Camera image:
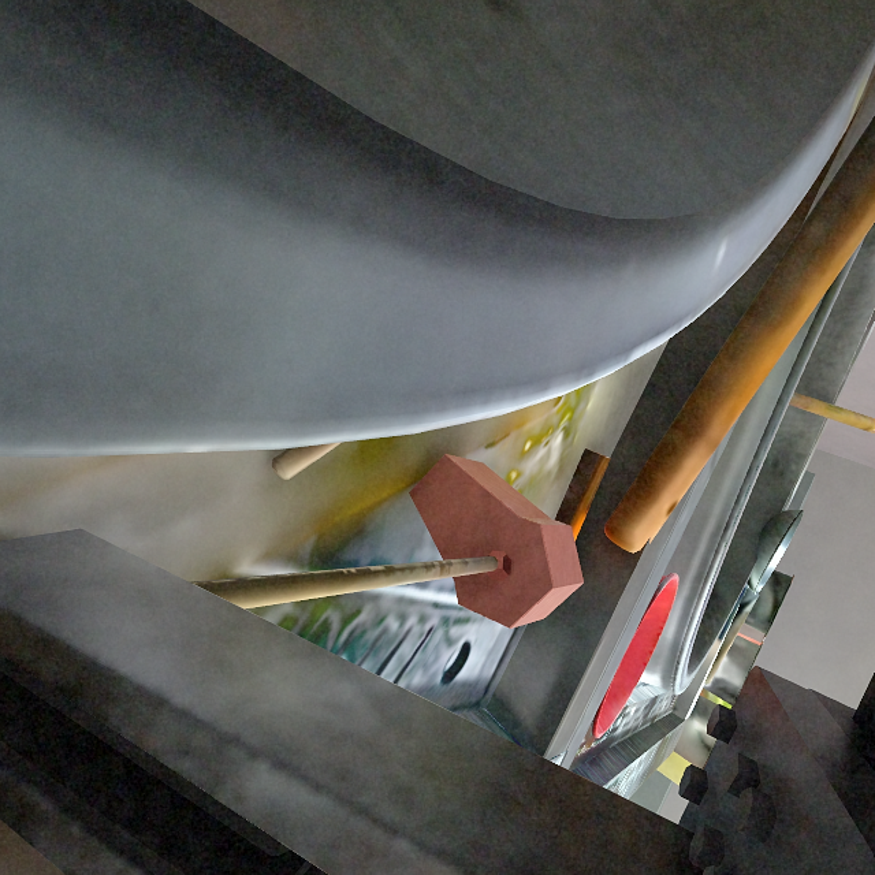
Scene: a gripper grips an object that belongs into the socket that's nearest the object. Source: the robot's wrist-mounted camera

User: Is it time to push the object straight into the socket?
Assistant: Yes. It's lined up and straight, so guide it straight in.
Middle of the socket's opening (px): (497, 565)
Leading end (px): (493, 563)
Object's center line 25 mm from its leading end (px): (454, 567)
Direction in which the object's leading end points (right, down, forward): [0.52, 0.12, 0.85]
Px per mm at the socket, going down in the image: 3.2
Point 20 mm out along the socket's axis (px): (468, 568)
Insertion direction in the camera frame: [0.50, 0.14, 0.85]
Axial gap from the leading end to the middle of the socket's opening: 1 mm
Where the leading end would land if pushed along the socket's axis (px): (493, 563)
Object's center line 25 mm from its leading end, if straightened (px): (455, 566)
